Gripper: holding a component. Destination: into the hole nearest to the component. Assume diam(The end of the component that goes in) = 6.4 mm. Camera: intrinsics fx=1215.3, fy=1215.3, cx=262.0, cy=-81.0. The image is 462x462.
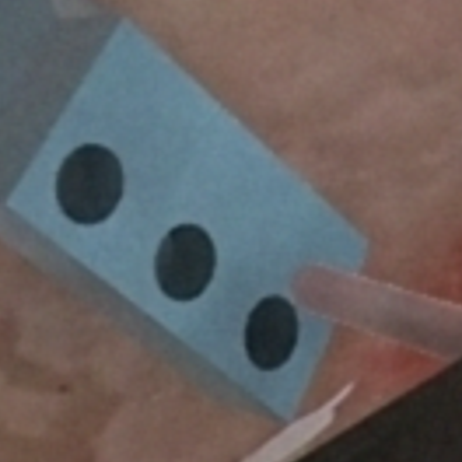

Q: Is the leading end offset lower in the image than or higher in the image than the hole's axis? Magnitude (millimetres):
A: 0 mm

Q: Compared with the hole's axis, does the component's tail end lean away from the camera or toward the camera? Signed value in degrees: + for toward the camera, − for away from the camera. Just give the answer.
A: 4.3

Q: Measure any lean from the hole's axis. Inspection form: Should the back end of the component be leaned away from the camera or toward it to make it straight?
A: The back end should be leaned 4.3° away from the camera.

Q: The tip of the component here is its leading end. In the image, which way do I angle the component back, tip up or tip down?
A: Tip down

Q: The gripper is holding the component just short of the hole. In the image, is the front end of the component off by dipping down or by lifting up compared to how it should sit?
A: up

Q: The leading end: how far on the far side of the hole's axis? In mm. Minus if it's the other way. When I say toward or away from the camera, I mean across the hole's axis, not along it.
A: 4

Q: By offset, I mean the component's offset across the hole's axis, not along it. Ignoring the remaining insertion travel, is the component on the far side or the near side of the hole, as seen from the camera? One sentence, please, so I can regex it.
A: It is on the far side.
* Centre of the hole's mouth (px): (185, 262)
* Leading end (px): (299, 282)
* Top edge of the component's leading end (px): (303, 263)
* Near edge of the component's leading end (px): (284, 280)
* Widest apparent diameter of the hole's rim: 80 px
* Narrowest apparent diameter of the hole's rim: 60 px
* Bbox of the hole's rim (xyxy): [154, 223, 215, 302]
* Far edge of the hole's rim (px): (215, 267)
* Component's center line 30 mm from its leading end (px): (451, 332)
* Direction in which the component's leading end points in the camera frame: [-0.58, 0.05, 0.82]

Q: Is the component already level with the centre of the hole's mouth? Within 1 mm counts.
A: No
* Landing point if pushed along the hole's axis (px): (208, 266)
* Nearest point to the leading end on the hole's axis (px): (276, 278)
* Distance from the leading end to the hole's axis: 4 mm
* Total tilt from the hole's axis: 6.4 degrees
